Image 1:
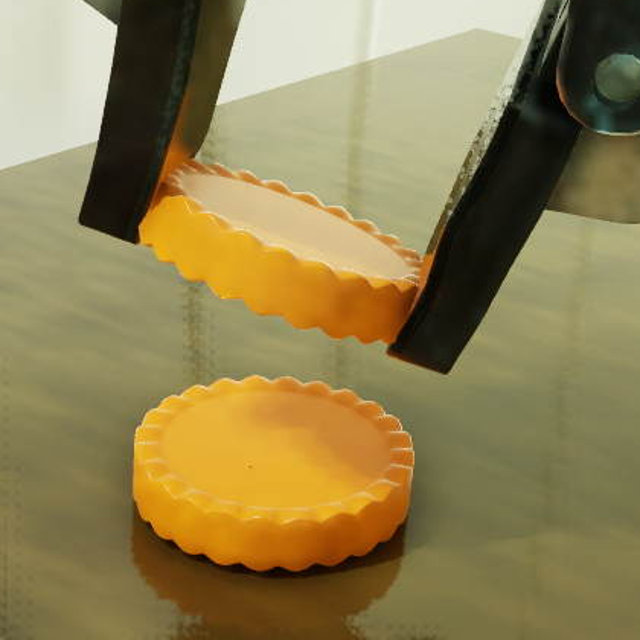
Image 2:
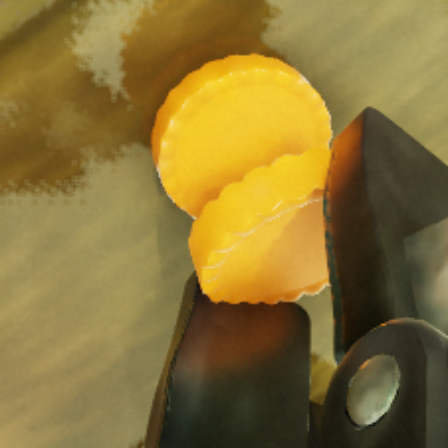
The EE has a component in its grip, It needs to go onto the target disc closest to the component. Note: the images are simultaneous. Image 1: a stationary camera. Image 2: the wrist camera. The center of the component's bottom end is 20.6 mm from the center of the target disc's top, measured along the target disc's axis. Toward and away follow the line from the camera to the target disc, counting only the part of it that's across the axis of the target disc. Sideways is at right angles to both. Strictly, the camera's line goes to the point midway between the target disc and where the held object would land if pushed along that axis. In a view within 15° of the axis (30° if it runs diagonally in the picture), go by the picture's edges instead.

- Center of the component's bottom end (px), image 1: (274, 277)
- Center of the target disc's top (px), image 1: (276, 440)
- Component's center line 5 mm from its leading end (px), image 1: (292, 235)
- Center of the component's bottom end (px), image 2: (293, 214)
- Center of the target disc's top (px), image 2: (249, 153)
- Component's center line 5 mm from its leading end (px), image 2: (305, 242)
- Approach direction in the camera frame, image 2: [-0.38, -0.53, 0.76]
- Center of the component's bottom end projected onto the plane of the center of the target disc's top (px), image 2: (249, 145)
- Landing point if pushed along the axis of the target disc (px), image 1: (263, 442)
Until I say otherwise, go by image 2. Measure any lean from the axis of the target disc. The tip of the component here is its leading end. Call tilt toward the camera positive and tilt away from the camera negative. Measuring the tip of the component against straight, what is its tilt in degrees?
+18°
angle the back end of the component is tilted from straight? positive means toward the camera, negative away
-18°
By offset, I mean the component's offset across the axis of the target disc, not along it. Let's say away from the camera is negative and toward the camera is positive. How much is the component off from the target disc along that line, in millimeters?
+1.4 mm
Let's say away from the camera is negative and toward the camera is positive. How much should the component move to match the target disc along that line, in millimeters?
-1.4 mm
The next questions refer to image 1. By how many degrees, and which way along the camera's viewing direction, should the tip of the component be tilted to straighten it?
9° away from the camera
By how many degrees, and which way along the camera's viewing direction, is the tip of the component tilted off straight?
9° toward the camera
